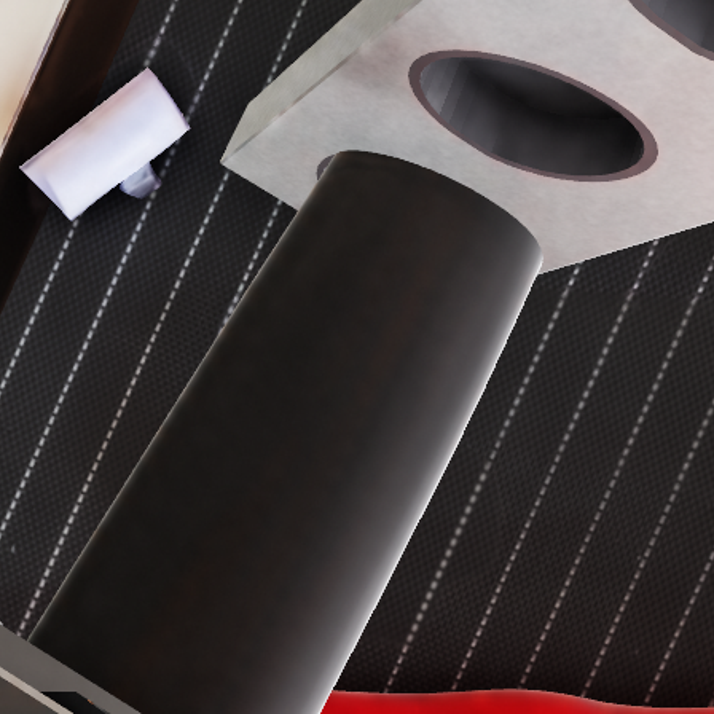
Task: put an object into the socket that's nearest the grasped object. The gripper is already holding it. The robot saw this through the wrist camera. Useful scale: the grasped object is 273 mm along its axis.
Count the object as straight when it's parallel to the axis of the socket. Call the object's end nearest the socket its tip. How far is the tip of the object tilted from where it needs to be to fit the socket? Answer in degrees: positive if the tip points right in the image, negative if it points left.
+7°

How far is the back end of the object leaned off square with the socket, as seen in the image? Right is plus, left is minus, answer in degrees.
-7°

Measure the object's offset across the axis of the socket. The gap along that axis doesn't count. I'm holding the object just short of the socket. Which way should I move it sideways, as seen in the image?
Right.

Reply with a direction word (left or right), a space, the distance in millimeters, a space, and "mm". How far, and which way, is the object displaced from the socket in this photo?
left 10.3 mm

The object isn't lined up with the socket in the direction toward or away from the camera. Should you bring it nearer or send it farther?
Nearer

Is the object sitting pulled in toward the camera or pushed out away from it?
Pushed out away from the camera, 1.4 mm.

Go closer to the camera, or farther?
Closer.
